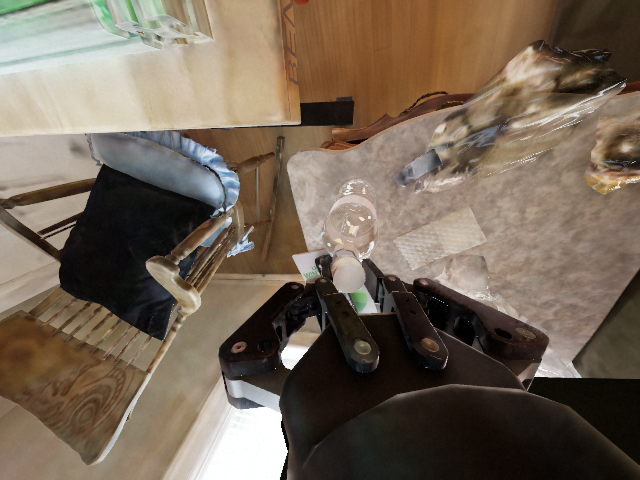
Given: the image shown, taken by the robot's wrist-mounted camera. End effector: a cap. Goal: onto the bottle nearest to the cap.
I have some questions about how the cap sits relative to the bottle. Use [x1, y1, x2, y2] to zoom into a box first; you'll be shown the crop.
[310, 210, 410, 310]
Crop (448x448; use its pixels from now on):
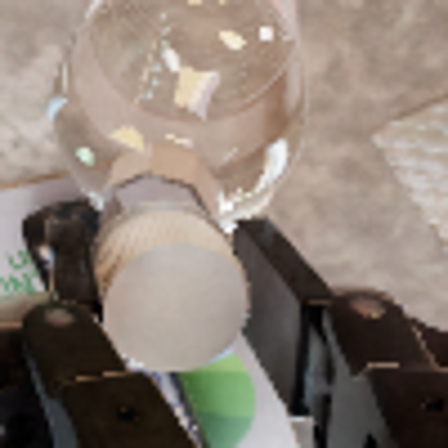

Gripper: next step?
Swing the cap's back end 14 degrees left and 15 degrees farther from the camera, pivoting on its leading end. Move the cap 2.9 mm left and 5.8 mm closer to the camera. Then guide it straight on.
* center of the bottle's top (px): (154, 221)
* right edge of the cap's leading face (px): (234, 277)
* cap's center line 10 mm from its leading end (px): (169, 294)
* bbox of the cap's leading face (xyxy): [85, 200, 235, 337]
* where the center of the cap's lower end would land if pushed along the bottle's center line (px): (164, 245)
